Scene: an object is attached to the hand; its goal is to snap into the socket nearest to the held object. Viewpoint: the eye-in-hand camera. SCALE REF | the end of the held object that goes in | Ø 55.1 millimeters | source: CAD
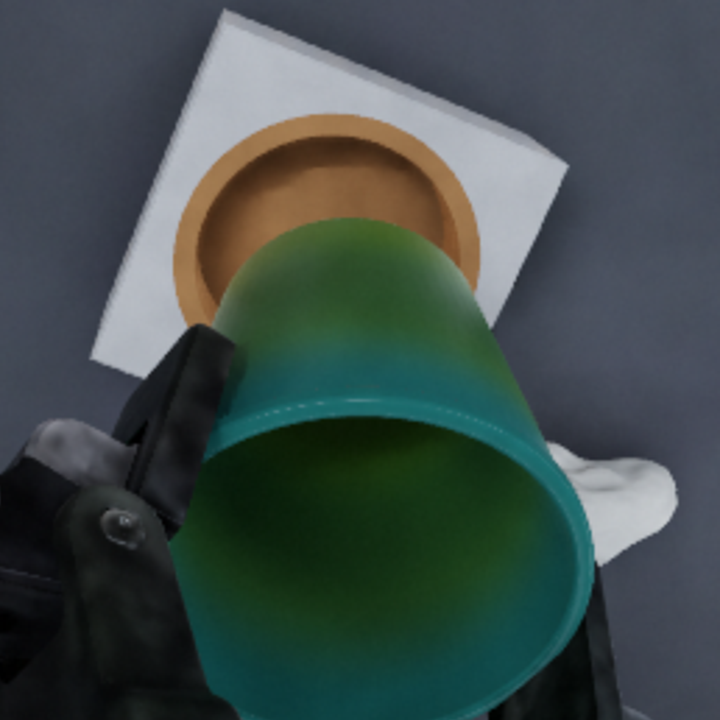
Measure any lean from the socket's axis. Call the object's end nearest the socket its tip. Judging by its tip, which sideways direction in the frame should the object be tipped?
Left
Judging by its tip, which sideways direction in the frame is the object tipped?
Right
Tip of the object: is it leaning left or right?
Right.
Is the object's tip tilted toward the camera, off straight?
Yes.
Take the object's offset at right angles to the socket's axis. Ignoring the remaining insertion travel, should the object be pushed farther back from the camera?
No.
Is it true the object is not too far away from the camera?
No
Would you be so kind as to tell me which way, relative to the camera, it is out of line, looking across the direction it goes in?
Away from the camera
